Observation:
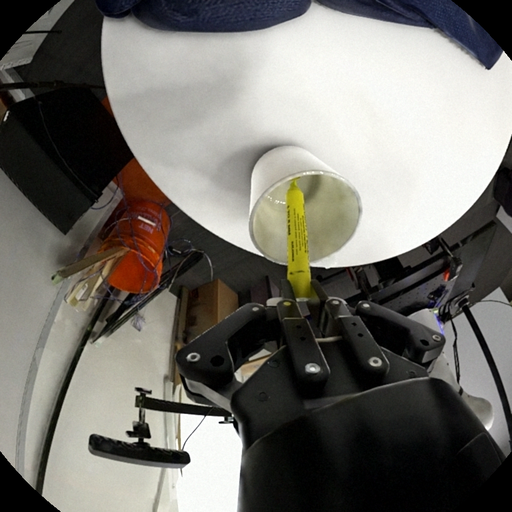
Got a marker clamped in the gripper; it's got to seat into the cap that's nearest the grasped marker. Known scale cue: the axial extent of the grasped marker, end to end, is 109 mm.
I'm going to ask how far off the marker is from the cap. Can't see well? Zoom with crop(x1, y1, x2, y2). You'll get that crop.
crop(260, 120, 360, 220)
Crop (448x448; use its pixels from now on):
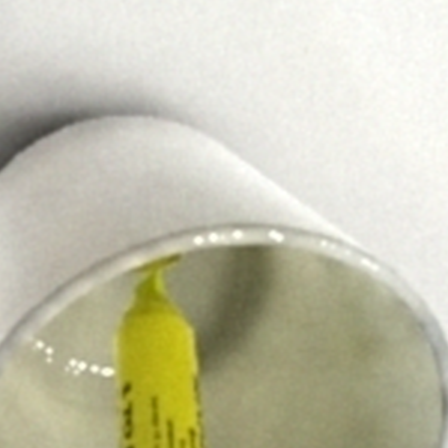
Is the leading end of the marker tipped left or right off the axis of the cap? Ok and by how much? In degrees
Right, 4°
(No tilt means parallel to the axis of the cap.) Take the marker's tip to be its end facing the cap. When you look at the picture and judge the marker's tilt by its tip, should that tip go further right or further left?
The tip should go further left.
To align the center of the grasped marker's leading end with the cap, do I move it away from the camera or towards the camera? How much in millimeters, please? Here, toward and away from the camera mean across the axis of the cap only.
Away, 2.2 mm
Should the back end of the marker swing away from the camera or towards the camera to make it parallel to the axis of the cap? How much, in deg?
Away, 14°
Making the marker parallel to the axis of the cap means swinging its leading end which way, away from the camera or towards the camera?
Towards
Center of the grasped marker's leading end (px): (150, 273)
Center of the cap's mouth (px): (147, 257)
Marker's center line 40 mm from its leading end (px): (163, 439)
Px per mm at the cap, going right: 4.7
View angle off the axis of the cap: 65°
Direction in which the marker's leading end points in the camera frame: [0.02, -0.95, 0.32]
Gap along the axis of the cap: 4.9 mm
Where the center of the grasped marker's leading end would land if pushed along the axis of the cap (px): (146, 253)
